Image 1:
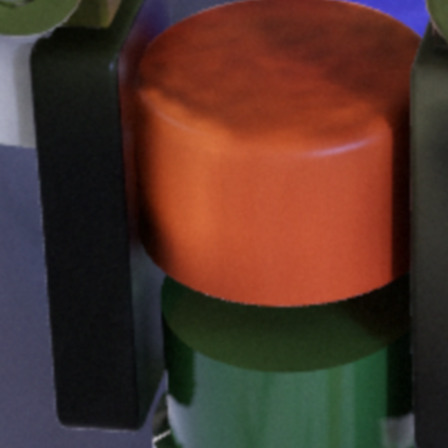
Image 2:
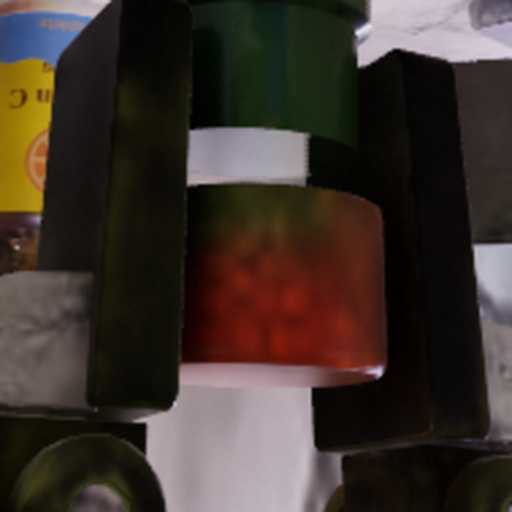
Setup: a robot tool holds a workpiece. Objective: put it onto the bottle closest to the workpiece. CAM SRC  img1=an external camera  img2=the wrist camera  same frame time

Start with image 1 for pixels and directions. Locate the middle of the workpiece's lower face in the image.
(290, 221)

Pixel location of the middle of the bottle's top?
(293, 290)

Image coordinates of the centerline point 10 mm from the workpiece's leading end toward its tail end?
(287, 120)

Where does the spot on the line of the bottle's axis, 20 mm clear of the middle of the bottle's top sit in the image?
(285, 93)

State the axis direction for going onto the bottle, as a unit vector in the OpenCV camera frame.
[0.01, 0.86, 0.52]

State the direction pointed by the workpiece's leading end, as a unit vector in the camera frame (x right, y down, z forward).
[0.01, 0.87, 0.48]

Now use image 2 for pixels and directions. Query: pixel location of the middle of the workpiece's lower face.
(252, 211)

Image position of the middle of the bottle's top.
(249, 155)

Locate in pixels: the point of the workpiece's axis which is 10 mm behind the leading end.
(251, 317)

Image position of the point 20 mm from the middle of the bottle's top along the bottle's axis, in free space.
(243, 363)

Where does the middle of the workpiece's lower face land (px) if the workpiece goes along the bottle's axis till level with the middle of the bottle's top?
(254, 152)

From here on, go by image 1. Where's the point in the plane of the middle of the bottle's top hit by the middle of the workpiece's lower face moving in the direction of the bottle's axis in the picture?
(293, 278)

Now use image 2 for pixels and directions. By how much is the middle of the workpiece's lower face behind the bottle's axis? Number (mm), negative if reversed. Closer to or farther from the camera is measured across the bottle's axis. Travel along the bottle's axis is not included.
-2

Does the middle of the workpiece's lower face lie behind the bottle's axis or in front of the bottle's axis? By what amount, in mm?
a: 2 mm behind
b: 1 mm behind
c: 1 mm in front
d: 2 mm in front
d

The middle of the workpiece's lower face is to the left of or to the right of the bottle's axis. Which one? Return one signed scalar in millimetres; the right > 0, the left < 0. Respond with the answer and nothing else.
0

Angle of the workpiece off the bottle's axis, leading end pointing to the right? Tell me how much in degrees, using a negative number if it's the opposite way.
-1

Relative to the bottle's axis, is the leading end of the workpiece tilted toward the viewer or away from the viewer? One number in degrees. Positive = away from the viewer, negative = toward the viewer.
2

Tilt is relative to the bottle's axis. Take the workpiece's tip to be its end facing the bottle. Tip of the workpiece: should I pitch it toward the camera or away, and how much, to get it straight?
Toward, 2°
